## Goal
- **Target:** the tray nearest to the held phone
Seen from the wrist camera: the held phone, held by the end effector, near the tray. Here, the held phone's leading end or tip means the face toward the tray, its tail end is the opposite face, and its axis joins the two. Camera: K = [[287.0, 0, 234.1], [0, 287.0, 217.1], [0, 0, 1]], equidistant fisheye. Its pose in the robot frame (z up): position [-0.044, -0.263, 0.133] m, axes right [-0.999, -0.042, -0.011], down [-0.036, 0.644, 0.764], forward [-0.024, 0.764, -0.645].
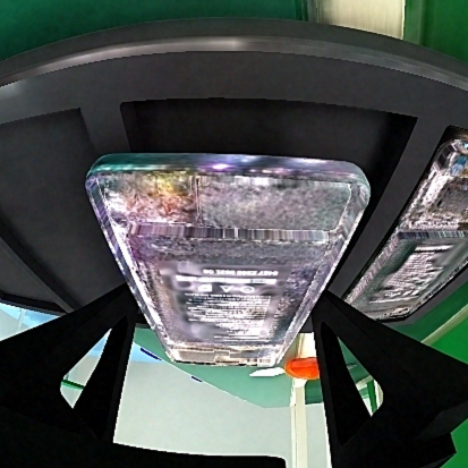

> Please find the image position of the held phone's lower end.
(225, 307)

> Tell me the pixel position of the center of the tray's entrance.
(255, 272)

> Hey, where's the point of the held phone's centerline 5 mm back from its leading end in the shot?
(224, 317)

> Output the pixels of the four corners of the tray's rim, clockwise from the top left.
(119, 100), (415, 114), (301, 327), (191, 327)

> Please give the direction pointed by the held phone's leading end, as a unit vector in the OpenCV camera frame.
[0.01, -0.72, 0.69]

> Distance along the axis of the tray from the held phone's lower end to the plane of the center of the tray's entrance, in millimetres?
17 mm

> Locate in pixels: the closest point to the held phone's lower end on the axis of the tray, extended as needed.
(256, 305)

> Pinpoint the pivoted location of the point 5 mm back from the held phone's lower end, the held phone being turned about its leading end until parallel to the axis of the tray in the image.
(224, 317)

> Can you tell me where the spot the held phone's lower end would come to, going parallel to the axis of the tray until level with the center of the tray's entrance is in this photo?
(226, 274)

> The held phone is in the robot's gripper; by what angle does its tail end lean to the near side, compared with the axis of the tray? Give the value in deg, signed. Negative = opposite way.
3.7

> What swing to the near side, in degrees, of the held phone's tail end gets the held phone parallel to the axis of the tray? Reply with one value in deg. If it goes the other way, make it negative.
-3.7

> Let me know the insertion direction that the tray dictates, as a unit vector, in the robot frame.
[0.00, 0.00, -1.00]

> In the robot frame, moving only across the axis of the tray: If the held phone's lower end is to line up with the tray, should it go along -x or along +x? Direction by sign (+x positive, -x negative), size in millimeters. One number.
-14

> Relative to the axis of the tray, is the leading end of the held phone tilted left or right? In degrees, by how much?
0.0°

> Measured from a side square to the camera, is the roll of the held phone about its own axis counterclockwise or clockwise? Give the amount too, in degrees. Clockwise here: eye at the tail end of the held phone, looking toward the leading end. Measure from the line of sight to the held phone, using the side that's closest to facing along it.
0.4° counterclockwise

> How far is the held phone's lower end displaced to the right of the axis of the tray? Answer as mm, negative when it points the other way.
-14

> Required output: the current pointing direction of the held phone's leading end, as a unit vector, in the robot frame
[0.00, 0.06, -1.00]

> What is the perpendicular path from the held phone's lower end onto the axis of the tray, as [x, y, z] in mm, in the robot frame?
[-14.2, -3.2, 0.0]

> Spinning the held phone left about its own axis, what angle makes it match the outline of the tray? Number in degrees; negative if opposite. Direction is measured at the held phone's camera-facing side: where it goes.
1.4
